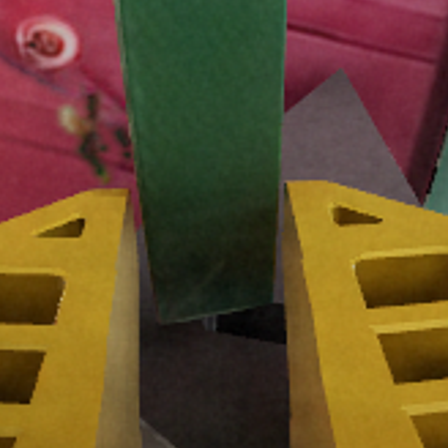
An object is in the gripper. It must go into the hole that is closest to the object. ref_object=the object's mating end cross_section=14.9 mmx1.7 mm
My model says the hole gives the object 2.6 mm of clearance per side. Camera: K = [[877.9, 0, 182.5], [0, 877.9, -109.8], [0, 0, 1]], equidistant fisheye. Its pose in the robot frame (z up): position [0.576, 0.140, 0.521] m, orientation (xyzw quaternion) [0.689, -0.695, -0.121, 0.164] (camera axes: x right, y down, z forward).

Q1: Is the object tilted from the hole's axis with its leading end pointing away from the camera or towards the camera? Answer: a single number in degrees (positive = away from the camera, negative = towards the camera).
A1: +5
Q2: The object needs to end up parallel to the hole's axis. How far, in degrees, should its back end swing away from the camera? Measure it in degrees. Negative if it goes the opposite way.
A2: +5
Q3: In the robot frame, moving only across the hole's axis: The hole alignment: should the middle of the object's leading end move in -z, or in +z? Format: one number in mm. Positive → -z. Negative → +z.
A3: +3
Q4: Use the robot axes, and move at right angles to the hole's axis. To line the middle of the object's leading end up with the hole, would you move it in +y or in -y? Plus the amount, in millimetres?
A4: -y, 9 mm
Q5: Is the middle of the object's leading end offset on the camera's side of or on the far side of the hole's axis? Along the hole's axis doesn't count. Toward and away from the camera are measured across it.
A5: Camera's side
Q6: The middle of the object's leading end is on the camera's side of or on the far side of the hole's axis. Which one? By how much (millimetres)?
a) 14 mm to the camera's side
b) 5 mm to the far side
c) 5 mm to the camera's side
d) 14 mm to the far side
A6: c
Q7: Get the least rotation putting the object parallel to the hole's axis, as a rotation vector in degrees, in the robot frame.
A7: [0, 4, -5]
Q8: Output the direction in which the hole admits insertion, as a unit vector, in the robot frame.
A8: [-1.00, 0.00, 0.00]
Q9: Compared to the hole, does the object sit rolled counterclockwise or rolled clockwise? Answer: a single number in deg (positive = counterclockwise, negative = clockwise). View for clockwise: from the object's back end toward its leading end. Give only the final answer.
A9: +22
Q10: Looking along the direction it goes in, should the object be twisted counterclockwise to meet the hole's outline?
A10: No.
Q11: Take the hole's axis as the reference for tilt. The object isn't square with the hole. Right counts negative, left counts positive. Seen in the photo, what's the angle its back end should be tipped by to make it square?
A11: -4°
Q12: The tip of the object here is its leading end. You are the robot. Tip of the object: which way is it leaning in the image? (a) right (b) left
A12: a
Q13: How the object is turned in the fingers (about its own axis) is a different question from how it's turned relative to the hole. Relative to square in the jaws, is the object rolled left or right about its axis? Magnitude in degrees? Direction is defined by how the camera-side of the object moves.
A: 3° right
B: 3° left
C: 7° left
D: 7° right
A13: D
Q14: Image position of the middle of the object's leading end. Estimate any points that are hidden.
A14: [215, 312]
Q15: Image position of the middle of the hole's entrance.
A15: [281, 323]
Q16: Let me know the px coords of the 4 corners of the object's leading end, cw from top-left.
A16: [156, 315], [270, 298], [273, 308], [158, 325]
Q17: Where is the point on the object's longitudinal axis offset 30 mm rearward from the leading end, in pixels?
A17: [199, 141]
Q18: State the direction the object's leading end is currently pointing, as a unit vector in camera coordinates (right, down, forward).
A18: [0.07, 0.88, 0.47]
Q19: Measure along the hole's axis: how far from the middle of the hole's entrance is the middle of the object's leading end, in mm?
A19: 7 mm
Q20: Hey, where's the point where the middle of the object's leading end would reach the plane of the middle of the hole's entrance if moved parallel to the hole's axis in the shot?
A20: [213, 346]
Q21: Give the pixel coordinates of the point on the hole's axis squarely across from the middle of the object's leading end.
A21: [285, 289]
